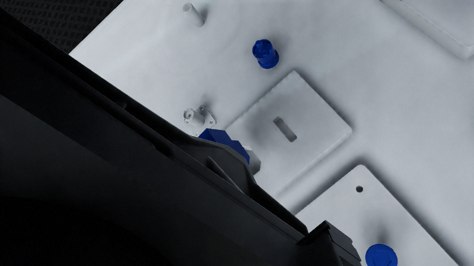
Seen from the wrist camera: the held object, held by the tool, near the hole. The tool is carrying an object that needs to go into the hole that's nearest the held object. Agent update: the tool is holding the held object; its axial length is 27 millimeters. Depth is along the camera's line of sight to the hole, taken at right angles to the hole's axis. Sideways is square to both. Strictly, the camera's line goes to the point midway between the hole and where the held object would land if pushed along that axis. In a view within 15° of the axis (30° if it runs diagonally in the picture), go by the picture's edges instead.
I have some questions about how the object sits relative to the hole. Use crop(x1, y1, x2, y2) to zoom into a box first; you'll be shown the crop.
crop(200, 110, 300, 210)
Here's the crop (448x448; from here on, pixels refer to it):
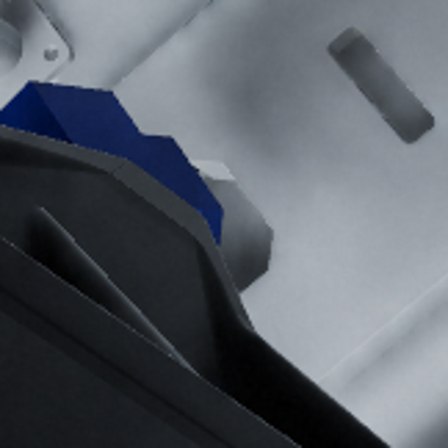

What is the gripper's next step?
Swing the object's back end 14° up in the image, pivoting on its leading end. Then slide it straight in.
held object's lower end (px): (173,195)
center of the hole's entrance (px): (216,221)
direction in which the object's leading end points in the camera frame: [0.51, 0.06, 0.86]
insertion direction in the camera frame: [0.38, 0.27, 0.89]
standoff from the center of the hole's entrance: 1.46 cm
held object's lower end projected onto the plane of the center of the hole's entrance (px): (216,219)
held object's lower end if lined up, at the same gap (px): (174,196)
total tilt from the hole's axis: 14°
